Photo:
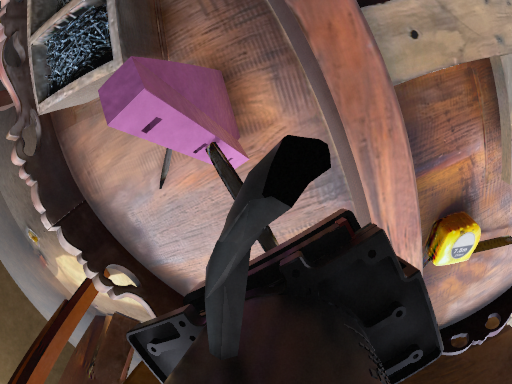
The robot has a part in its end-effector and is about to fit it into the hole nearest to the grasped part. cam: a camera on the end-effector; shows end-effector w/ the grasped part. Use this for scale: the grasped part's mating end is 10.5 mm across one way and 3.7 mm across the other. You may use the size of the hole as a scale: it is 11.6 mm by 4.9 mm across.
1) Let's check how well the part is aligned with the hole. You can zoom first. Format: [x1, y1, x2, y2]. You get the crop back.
[180, 110, 280, 210]
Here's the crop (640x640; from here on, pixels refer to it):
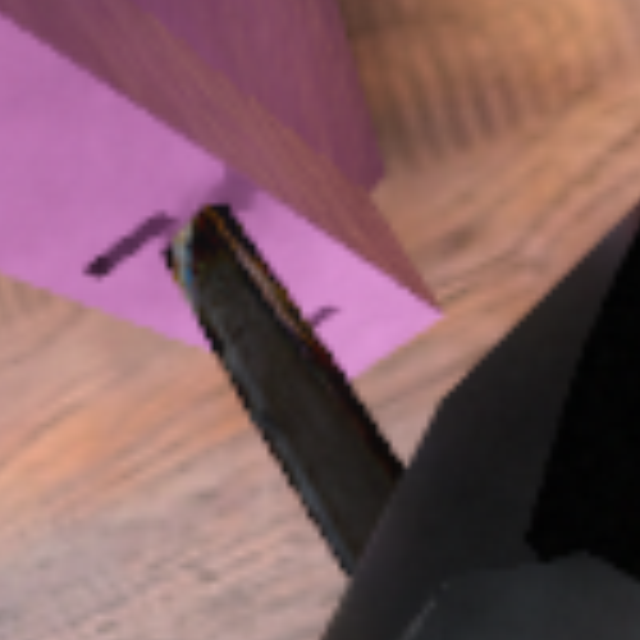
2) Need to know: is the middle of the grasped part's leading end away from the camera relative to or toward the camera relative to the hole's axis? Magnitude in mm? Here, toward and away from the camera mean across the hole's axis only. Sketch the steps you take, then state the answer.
Leading end at [193, 228], hole at [129, 245]
Gap along the axis ≈ 1.3 mm
Pushed straight in, it lands at [188, 219]
Its miss has a component of 7.2 px away from the camera
Scale that way ≈ 3.8 px/mm
Offset = 7.2 / 3.8 = 1.9 mm
Answer: 1.9 mm away
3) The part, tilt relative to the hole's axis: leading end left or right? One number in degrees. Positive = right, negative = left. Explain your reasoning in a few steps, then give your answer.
Leading end at [193, 228]
30 mm back along its center line: [324, 451]
If it were straight, that would be at [324, 451]
The difference has a component of 0.3 px left
At about 9.47 px/mm, that's 0.3 / 9.47 = 0.0 mm
Its tail end leans asin(0.0 / 30) = 0° that way
Answer: 0
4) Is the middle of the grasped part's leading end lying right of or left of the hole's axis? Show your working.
Leading end at [193, 228], hole at [129, 245]
Gap along the axis ≈ 1.3 mm
Pushed straight in, it lands at [188, 219]
Its miss has a component of 63.3 px right
Scale that way ≈ 9.02 px/mm
Offset = 63.3 / 9.02 = 7.0 mm
Answer: right
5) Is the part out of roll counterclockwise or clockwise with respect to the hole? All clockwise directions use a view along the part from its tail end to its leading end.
counterclockwise
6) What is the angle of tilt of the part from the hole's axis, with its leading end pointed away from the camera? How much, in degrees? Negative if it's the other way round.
0
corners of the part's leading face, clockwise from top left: [204, 203], [226, 202], [182, 252], [160, 253]
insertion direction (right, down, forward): [-0.52, -0.84, 0.16]
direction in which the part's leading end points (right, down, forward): [-0.52, -0.84, 0.16]
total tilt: 0°
